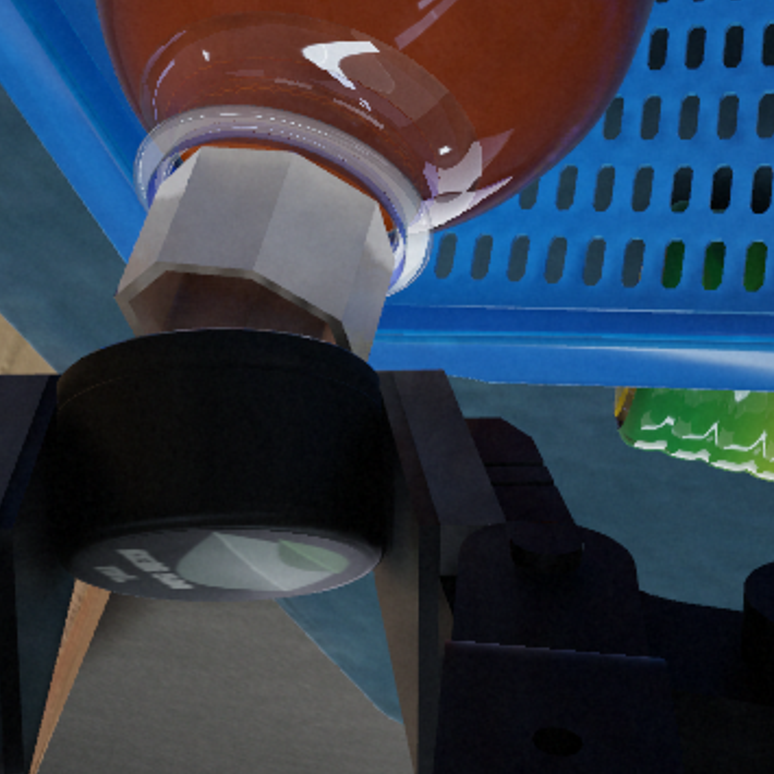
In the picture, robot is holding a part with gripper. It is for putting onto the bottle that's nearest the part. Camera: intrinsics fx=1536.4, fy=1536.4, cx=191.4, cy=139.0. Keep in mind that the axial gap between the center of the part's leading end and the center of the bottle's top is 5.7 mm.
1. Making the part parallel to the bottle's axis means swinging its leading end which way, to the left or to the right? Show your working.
Leading end at (218, 387)
10 mm back along its center line: (220, 490)
If it were straight, that would be at (185, 480)
The difference has a component of 35.8 px to the right
At about 10.95 px/mm, that's 35.8 / 10.95 = 3.3 mm
Its tail end leans asin(3.3 / 10) = 19° that way, so its leading end points to the left
Answer: right
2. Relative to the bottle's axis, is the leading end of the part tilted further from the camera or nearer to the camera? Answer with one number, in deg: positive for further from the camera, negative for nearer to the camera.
-6
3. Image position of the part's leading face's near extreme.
(245, 325)
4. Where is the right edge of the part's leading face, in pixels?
(376, 391)
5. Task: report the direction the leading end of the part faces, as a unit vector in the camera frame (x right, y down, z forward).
[-0.01, -0.87, 0.49]
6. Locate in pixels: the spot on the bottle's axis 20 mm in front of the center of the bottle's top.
(173, 523)
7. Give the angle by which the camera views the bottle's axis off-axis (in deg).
61°
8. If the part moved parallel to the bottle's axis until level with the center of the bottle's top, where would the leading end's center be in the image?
(235, 337)
